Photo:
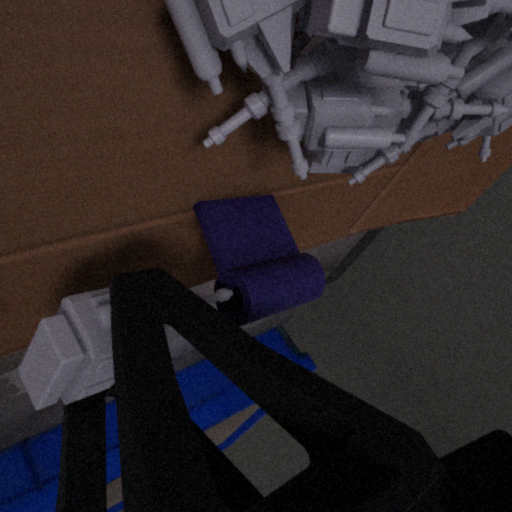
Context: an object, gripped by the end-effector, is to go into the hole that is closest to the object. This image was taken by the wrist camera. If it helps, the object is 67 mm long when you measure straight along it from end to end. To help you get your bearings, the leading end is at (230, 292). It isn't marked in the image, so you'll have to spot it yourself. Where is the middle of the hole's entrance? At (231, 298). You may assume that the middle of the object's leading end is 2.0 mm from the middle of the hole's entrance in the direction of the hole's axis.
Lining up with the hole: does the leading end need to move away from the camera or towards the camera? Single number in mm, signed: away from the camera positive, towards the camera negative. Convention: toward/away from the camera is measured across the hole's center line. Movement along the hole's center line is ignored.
+3
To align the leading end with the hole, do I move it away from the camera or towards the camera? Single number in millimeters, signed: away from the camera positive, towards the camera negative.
+3
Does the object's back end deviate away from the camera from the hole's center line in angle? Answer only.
no
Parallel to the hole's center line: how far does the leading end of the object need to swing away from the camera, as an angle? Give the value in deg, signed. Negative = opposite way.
-5
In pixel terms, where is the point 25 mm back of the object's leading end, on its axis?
(172, 309)
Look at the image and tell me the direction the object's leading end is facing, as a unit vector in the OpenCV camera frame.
[0.66, -0.14, 0.74]
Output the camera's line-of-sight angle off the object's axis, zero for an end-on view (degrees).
46
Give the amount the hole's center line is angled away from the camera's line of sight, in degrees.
52
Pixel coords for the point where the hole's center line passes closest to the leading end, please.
(227, 299)
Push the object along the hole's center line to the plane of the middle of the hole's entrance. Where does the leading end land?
(235, 291)
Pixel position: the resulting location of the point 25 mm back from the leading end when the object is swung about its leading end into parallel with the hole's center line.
(168, 310)
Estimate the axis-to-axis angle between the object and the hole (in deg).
5
